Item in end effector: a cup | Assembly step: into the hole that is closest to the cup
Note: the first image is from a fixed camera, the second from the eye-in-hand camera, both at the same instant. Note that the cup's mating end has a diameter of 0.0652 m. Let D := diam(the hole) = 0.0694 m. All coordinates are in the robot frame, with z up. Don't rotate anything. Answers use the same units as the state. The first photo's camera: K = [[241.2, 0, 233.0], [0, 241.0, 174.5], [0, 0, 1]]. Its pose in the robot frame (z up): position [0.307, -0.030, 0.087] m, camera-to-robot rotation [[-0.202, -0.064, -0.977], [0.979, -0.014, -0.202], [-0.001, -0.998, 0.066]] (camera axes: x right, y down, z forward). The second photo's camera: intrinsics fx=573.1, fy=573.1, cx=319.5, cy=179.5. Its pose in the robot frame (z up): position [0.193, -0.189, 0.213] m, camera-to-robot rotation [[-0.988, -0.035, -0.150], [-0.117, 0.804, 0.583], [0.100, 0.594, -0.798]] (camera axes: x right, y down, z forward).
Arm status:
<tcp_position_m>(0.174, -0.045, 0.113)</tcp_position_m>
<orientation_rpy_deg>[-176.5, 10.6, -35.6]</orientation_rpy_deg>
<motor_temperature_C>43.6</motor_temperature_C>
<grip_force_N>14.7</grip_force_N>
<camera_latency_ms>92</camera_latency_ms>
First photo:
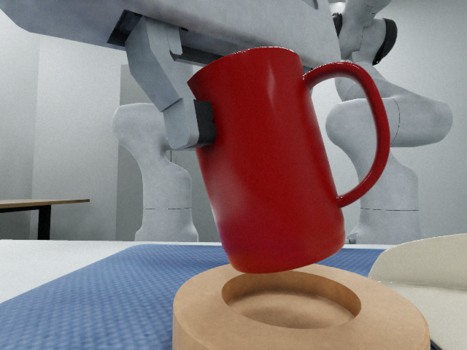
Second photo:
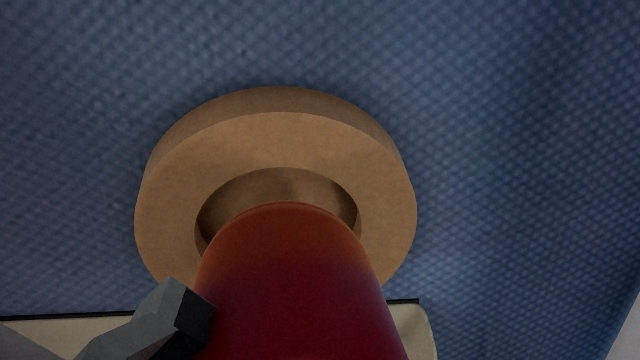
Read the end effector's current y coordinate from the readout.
-0.045

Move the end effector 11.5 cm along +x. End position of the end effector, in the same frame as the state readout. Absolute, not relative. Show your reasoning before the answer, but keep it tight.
Now at (0.174, -0.045, 0.113)
Move by (0.115, 0.000, 0.000)
x: 0.174 + 0.115 = 0.289
y: -0.045 + 0.000 = -0.045
z: 0.113 + 0.000 = 0.113
Answer: (0.289, -0.045, 0.113)

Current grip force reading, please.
14.7 N
